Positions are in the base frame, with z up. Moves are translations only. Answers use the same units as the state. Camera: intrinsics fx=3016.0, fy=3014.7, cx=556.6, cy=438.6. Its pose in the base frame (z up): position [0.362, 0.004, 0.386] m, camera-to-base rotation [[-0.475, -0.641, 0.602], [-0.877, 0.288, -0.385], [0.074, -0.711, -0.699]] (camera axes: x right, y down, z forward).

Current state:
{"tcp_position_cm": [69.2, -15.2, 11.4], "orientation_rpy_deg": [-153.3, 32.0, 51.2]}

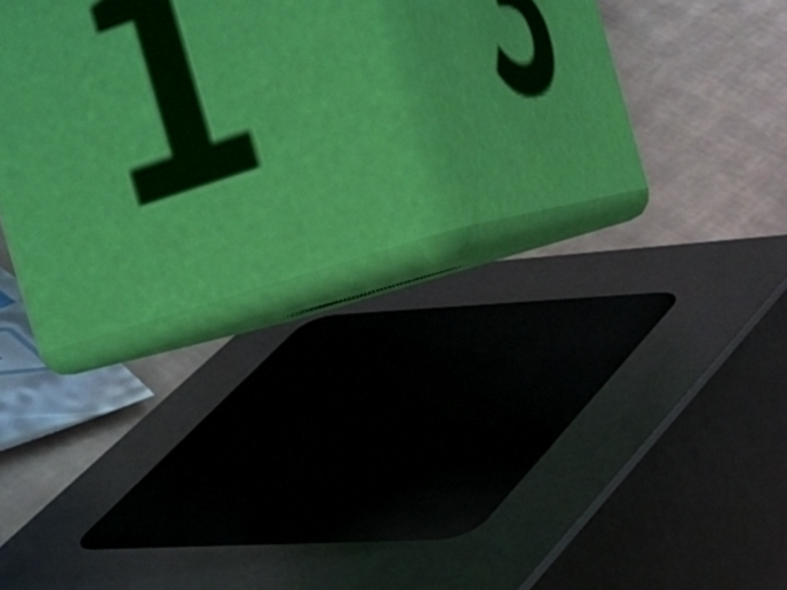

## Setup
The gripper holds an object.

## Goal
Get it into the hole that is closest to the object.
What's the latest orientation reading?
[-153.3, 32.0, 51.2]
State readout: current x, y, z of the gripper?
[69.2, -15.2, 11.4]
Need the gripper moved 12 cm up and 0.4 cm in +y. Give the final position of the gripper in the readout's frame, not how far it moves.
[69.2, -14.8, 23.4]
